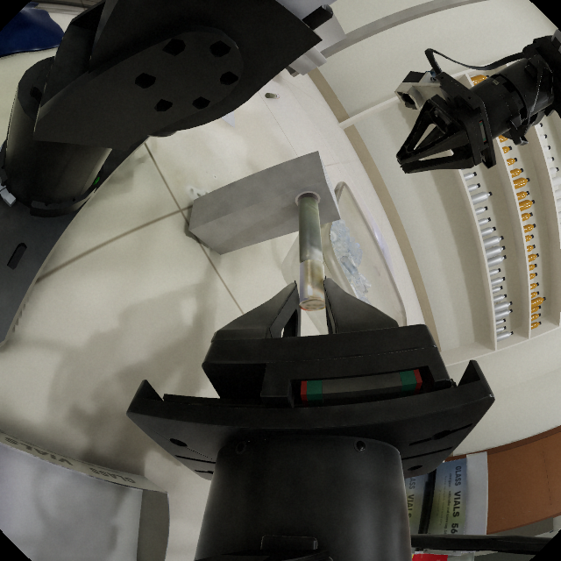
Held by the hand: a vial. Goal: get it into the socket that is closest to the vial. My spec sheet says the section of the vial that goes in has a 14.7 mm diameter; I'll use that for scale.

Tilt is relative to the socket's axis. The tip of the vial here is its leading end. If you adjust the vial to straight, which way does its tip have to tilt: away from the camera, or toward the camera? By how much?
Toward the camera, 6 degrees
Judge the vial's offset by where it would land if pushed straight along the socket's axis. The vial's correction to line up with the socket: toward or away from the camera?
Toward
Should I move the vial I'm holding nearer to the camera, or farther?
I should move it nearer.
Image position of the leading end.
(307, 203)
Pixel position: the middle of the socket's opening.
(307, 199)
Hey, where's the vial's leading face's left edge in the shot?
(298, 204)
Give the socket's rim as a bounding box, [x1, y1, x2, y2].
[297, 192, 318, 206]
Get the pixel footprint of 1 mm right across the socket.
1.4
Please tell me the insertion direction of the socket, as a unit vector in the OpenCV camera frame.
[-0.06, -0.90, 0.43]
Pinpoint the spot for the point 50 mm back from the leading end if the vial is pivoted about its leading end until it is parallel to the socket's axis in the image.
(316, 262)
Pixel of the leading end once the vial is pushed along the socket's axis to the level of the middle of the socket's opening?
(307, 202)
